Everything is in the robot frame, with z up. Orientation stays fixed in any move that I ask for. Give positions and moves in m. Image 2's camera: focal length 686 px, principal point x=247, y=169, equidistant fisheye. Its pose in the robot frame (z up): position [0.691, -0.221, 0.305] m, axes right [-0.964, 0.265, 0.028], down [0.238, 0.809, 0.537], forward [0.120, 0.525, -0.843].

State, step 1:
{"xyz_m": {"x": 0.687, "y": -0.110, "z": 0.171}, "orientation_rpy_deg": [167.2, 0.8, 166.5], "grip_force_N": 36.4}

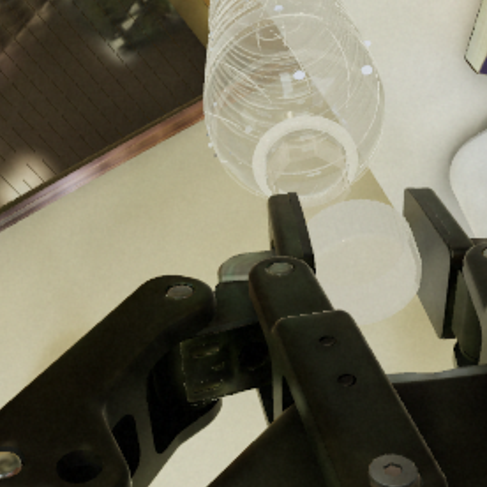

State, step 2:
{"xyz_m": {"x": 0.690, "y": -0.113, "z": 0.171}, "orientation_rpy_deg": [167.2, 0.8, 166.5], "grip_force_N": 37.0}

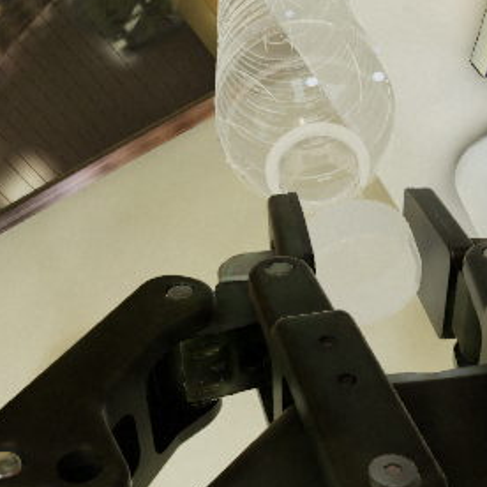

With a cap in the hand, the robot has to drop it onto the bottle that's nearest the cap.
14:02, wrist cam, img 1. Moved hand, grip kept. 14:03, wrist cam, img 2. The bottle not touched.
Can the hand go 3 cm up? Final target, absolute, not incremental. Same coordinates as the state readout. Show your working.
Now at {"x": 0.690, "y": -0.113, "z": 0.171}
Move by {"x": 0.000, "y": 0.000, "z": 0.030}
x: 0.690 + 0.000 = 0.690
y: -0.113 + 0.000 = -0.113
z: 0.171 + 0.030 = 0.201
Final answer: {"x": 0.690, "y": -0.113, "z": 0.201}
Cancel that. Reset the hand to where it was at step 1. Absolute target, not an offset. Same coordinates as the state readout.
{"x": 0.687, "y": -0.110, "z": 0.171}
